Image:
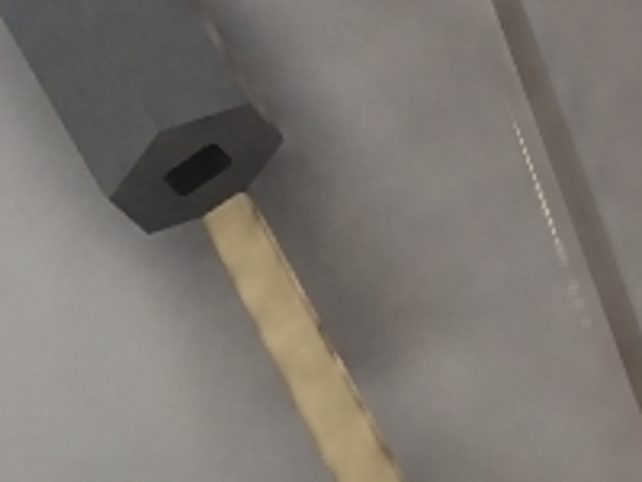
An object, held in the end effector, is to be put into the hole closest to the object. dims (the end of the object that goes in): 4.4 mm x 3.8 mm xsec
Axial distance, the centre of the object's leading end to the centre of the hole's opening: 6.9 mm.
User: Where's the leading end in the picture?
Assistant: (231, 217)

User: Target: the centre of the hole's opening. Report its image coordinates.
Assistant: (197, 170)

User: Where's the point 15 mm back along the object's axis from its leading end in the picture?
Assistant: (293, 333)

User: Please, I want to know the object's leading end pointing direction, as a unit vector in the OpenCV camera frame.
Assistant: [-0.40, -0.65, 0.65]

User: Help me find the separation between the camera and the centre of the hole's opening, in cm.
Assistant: 21.5 cm

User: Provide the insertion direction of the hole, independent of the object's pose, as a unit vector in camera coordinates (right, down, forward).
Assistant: [-0.49, -0.76, 0.43]

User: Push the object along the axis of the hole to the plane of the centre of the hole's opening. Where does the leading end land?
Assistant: (195, 157)

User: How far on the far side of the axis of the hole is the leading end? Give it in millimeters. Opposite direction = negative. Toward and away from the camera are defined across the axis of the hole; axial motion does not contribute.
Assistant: -2

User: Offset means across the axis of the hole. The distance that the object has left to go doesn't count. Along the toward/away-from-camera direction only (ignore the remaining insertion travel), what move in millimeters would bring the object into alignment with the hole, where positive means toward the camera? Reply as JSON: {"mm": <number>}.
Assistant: {"mm": -2}

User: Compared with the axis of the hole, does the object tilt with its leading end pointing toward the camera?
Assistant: No

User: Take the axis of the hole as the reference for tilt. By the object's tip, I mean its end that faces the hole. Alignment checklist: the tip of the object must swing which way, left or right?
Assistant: left

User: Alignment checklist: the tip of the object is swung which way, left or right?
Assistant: right

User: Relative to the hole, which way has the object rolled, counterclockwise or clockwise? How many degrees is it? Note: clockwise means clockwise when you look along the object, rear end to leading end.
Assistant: Hard to tell from this view: probably between 19° clockwise and 9° counterclockwise. A closer look or another angle would help.
